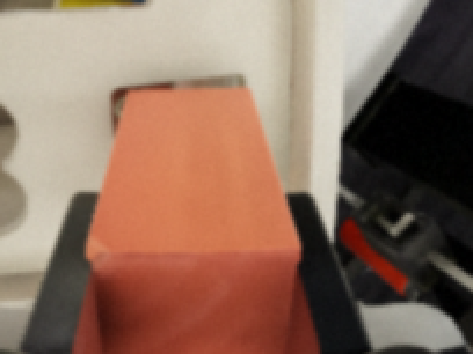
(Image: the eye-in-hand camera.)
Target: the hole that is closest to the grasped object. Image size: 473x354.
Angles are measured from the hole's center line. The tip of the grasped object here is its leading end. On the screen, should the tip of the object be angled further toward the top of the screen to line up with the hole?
No

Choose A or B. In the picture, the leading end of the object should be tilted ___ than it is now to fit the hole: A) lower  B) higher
A

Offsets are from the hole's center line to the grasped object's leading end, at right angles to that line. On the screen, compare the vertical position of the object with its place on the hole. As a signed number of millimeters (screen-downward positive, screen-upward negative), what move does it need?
+4 mm

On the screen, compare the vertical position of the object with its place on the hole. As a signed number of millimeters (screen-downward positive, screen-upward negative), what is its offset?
-4 mm

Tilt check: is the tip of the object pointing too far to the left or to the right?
right

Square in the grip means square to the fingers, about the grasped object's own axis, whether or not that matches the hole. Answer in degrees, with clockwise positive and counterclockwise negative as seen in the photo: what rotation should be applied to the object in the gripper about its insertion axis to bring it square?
+2°
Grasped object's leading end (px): (190, 142)
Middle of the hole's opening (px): (182, 146)
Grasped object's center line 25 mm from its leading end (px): (193, 199)
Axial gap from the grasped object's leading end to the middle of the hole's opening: 8 mm
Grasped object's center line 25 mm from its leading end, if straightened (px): (230, 186)
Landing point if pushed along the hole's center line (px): (181, 131)
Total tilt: 18 degrees
